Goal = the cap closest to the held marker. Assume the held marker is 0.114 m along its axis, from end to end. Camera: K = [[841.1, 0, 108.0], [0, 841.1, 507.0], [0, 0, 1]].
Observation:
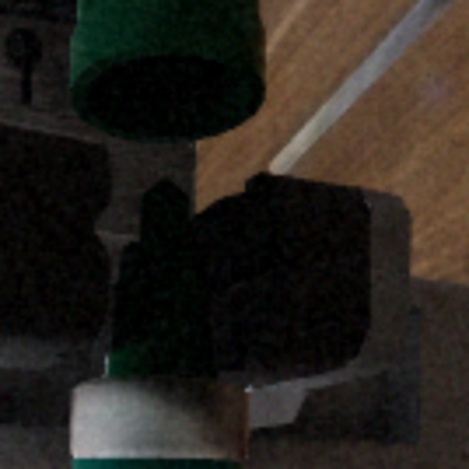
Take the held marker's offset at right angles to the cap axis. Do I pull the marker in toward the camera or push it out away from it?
Pull it in toward the camera, 3 mm.
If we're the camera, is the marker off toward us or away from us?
away from us
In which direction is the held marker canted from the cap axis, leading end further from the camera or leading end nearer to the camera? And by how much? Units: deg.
nearer, 2°
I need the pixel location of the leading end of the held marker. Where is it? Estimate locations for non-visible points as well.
(165, 176)
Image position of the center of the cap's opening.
(167, 99)
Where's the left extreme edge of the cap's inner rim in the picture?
(85, 101)
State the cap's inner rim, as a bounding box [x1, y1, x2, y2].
[85, 54, 249, 137]
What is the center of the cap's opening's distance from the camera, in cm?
8.5 cm
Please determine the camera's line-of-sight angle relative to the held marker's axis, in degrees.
69°
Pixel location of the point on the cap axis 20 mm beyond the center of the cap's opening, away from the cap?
(164, 318)
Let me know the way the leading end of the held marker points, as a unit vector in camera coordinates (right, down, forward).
[0.02, -1.00, -0.02]
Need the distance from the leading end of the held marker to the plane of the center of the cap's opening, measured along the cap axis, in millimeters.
6 mm
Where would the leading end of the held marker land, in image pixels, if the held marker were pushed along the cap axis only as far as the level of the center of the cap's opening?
(165, 117)
